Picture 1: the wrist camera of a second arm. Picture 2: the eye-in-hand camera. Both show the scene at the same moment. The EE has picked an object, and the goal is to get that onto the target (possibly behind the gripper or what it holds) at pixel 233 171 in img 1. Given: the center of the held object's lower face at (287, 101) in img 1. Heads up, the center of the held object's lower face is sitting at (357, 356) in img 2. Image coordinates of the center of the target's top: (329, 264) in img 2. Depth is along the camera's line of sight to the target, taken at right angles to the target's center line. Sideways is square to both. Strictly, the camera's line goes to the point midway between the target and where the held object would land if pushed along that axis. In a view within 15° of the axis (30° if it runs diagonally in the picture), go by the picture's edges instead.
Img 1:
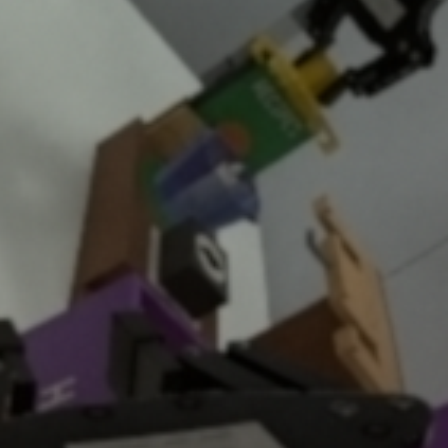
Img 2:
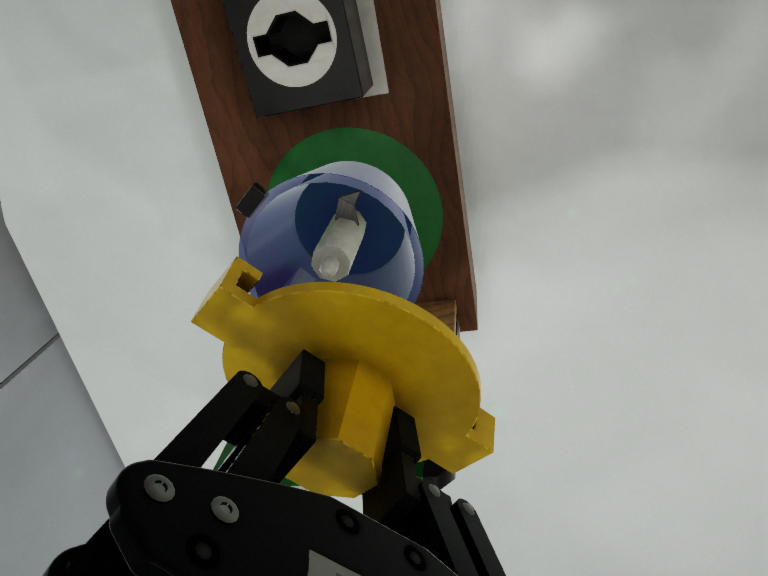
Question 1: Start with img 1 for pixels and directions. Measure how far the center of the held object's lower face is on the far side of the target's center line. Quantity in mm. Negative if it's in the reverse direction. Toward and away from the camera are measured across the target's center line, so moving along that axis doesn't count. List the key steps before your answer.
Img 1: leading end at (287, 101), target at (233, 171)
Img 2: leading end at (357, 356), target at (329, 264)
Let g be the gap along the axis, d the offset away from img 1's camera, and s the offset downward in img 1
s ≈ -18.6 mm
In img 1 it looks 52.4 mm out along the axis: 0.96 g + 0.28 d = 52.4
In img 2 it looks 19.7 mm out along the axis: 0.46 g + 0.88 d + 0.1 s = 19.7
Solving: g = 56.0 mm, d = -4.8 mm
Final answer: -4.8
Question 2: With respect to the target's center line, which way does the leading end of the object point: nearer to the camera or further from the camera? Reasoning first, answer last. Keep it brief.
If it were straight, the object would be seen about 79° from end-on
It's seen about 93° from end-on
Its rear end leans 93 - 79 = 14° further from the camera, so its leading end points nearer to the camera
Final answer: nearer
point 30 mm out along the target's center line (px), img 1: (270, 146)
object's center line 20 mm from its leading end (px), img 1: (313, 82)
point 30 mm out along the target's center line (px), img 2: (311, 303)
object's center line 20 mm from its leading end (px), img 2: (341, 413)
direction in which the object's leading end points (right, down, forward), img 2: [0.17, -0.65, 0.74]
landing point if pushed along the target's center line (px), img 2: (382, 271)
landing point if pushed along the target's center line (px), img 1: (217, 148)
